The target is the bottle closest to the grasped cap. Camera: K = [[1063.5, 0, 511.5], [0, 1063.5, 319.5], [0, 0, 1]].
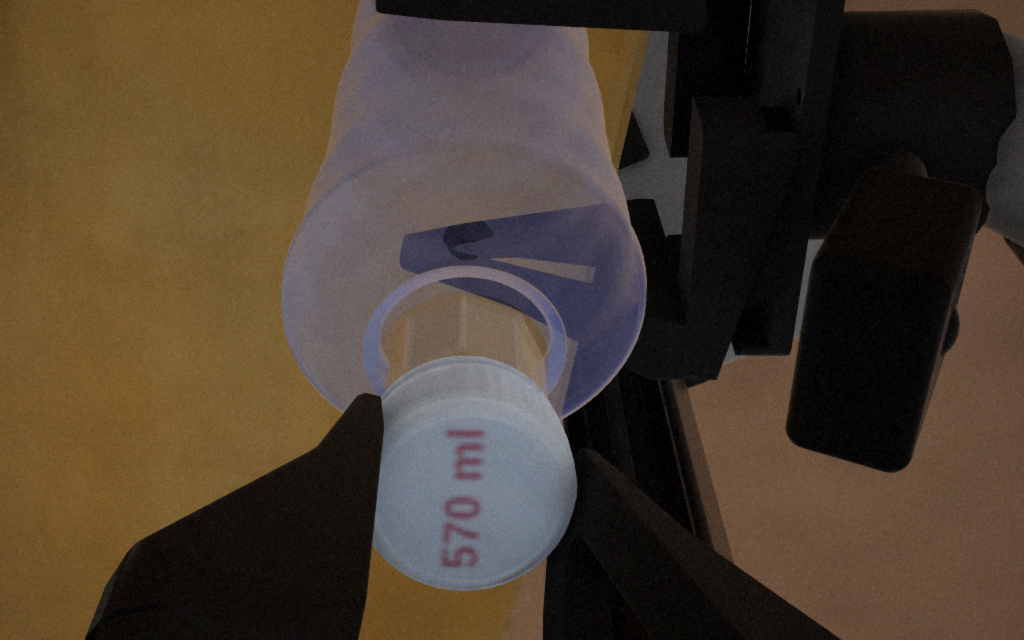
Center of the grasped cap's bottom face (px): x=463, y=444
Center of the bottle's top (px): x=465, y=412
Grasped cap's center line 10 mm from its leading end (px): x=465, y=473
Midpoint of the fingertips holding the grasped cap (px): x=468, y=453
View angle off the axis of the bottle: 39°
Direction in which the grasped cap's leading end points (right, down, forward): [-0.08, -0.34, 0.94]
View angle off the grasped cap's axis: 27°
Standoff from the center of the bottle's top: 6.2 mm
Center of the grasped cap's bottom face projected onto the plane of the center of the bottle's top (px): x=463, y=420
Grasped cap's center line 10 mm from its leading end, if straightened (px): x=462, y=486
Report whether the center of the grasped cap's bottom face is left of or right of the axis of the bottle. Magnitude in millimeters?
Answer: 0.3 mm left
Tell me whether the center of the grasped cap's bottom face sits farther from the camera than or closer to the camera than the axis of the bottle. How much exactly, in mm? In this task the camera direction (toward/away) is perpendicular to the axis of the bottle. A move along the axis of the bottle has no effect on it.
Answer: 1.8 mm farther
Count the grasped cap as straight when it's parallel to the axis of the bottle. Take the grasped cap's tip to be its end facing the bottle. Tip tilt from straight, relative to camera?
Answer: 14° away from the camera.
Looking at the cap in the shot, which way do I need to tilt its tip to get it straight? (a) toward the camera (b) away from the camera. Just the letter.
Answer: a
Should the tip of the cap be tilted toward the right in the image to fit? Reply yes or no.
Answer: yes
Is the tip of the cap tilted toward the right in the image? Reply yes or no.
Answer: no
